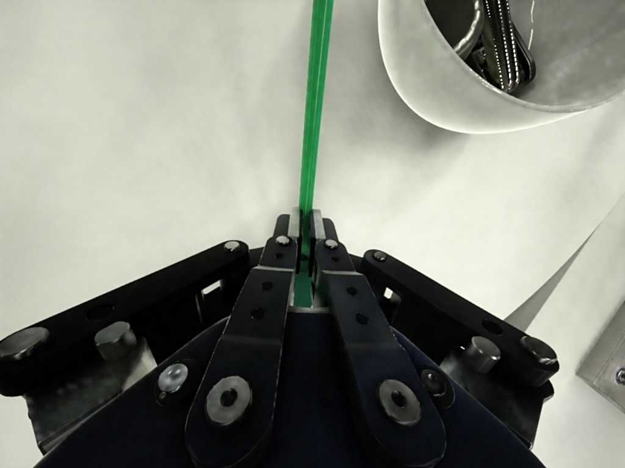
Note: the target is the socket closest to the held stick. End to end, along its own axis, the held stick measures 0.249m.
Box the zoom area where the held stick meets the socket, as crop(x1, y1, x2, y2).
crop(250, 190, 350, 290)
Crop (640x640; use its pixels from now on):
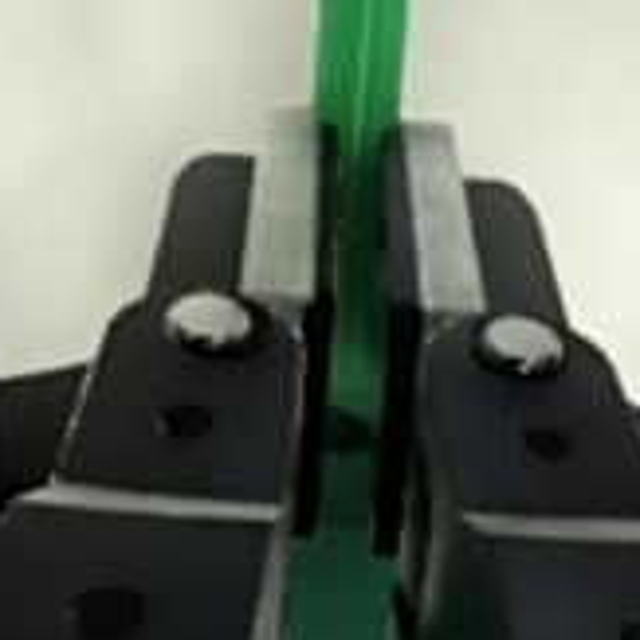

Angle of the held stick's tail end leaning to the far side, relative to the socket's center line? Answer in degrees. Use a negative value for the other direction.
-4

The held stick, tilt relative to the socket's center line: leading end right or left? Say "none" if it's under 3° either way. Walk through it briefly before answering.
Leading end at (335, 368)
30 mm back along its center line: (362, 75)
If it were straight, that would be at (405, 76)
The difference has a component of 41.4 px left
At about 11.33 px/mm, that's 41.4 / 11.33 = 3.7 mm
Its tail end leans asin(3.7 / 30) = 7° that way, so its leading end points right
So: right
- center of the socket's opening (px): (322, 427)
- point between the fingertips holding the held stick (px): (342, 220)
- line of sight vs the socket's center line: 61°
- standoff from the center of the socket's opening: 6.5 mm
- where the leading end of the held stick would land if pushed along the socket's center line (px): (321, 424)
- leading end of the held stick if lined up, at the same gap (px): (336, 370)
